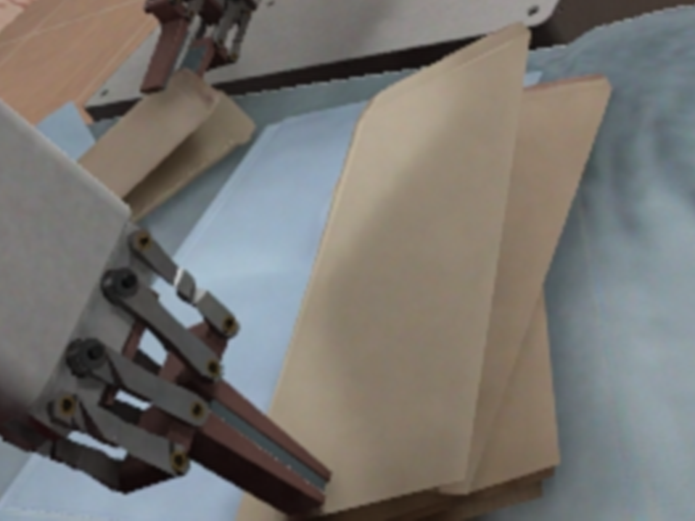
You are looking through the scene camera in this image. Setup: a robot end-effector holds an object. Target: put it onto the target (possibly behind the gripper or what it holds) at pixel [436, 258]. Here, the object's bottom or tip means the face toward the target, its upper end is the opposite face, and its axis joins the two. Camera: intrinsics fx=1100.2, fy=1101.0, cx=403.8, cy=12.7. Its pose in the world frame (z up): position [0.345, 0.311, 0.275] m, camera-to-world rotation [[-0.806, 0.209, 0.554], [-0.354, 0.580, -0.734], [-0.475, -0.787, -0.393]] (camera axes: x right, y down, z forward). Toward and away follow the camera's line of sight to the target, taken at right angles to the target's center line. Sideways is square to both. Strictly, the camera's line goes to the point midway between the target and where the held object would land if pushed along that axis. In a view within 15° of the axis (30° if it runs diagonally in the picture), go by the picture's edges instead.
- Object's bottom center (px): (402, 246)
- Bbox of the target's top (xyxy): [236, 86, 600, 475]
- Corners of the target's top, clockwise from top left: (420, 120), (600, 86), (462, 475), (236, 469)
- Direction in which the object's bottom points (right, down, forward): [0.65, 0.65, 0.39]
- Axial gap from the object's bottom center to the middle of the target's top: 26.3 mm
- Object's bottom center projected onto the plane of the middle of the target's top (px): (429, 287)
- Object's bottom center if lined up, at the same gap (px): (410, 218)

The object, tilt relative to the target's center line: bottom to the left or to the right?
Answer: Right

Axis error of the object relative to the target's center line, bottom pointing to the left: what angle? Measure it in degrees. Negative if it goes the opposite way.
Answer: -13

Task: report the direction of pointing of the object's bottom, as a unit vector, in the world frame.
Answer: [-0.17, -0.14, -0.98]

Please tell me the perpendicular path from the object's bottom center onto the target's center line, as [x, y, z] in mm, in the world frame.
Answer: [3.0, -17.7, 0.0]

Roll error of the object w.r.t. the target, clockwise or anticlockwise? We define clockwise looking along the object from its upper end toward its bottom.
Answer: Anticlockwise

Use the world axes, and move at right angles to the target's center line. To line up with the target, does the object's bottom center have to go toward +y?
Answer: No

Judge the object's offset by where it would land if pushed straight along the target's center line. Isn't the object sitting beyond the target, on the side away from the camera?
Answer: No

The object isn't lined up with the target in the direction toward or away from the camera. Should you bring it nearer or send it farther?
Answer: Farther

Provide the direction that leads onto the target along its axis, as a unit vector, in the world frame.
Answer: [0.00, 0.00, -1.00]
